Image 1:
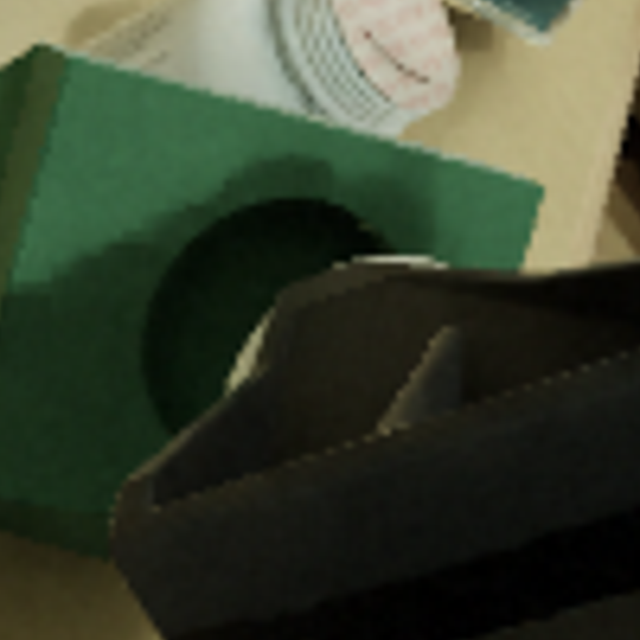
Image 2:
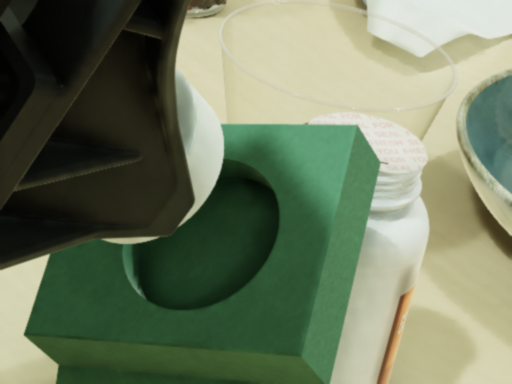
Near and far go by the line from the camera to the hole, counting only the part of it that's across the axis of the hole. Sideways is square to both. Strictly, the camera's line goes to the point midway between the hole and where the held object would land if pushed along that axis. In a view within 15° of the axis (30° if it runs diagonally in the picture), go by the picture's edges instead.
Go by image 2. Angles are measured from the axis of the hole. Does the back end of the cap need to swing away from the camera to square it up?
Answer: Yes
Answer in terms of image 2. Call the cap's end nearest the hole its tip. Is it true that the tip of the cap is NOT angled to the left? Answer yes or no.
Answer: yes
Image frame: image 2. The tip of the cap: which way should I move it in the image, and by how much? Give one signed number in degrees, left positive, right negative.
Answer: 2°
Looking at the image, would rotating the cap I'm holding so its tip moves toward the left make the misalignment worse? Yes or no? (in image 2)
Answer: No
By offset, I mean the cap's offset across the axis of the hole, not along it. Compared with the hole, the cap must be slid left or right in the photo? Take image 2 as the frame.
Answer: Left
